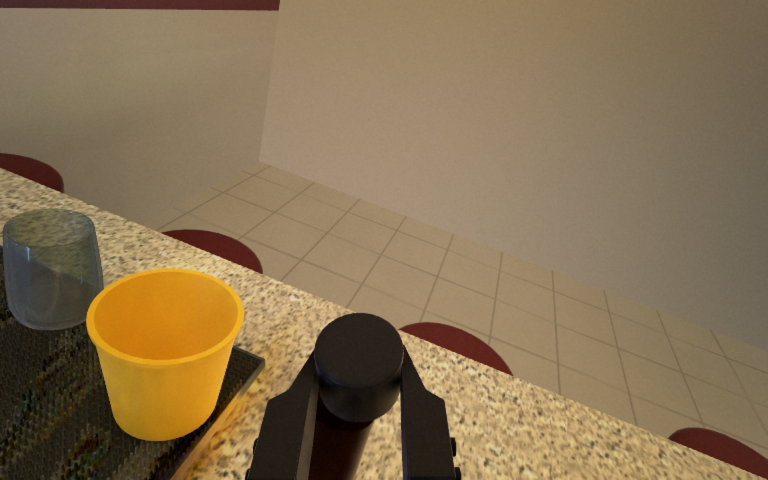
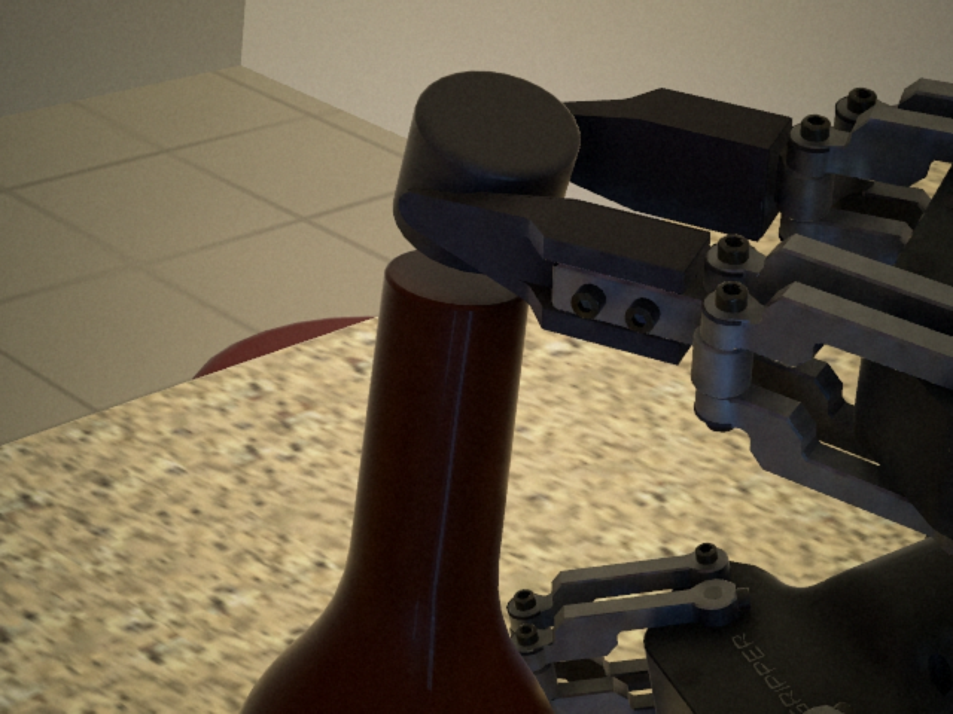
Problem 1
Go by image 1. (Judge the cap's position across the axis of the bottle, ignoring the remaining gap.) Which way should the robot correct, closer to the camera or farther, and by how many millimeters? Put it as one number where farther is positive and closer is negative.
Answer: -1 mm
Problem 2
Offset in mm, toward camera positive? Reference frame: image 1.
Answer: -1 mm
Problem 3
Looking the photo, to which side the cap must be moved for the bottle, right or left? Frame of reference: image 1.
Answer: Left
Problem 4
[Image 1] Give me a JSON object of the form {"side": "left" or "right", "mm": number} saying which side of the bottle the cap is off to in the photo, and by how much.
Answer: {"side": "right", "mm": 4}
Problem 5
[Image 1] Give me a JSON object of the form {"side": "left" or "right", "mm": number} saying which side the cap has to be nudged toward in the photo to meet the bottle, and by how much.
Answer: {"side": "left", "mm": 4}
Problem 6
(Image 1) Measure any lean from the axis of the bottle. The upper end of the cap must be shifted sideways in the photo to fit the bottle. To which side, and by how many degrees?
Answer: Right, 11°
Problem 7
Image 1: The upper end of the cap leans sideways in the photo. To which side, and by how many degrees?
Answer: Left, 11°
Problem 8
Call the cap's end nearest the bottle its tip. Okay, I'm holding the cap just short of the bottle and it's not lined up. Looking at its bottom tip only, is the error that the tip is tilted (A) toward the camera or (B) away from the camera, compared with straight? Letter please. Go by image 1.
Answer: B
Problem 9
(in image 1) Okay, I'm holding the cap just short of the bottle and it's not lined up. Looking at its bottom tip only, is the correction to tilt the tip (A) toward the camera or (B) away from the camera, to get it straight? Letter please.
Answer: A
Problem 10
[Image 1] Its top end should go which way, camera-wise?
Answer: Away from the camera.
